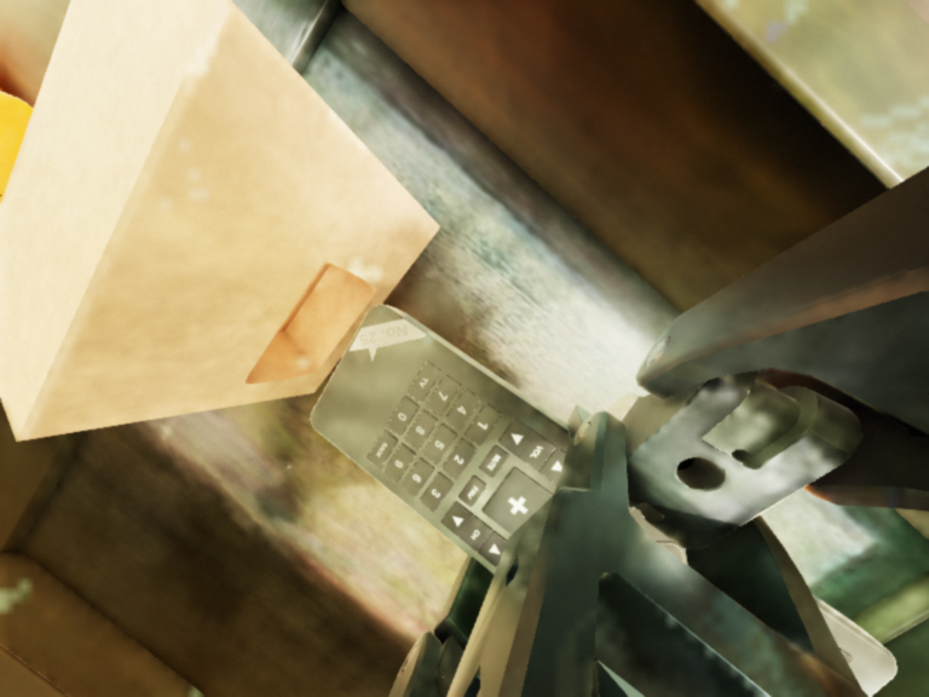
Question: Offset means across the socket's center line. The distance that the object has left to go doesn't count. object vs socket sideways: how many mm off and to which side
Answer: 4.9 mm, right
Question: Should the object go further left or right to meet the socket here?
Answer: left
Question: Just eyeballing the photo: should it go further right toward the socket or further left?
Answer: It should go further left.
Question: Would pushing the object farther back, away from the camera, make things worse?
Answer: Yes
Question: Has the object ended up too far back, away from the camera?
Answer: Yes
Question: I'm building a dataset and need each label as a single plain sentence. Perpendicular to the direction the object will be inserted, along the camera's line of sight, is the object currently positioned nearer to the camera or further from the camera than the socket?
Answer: It is positioned further from the camera.
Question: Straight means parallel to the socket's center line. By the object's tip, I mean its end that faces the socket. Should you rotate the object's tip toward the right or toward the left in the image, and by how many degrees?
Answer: Toward the right, 11.4°
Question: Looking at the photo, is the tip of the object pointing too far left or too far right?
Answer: It's pointing too far left.
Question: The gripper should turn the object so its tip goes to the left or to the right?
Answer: So the tip goes to the right.
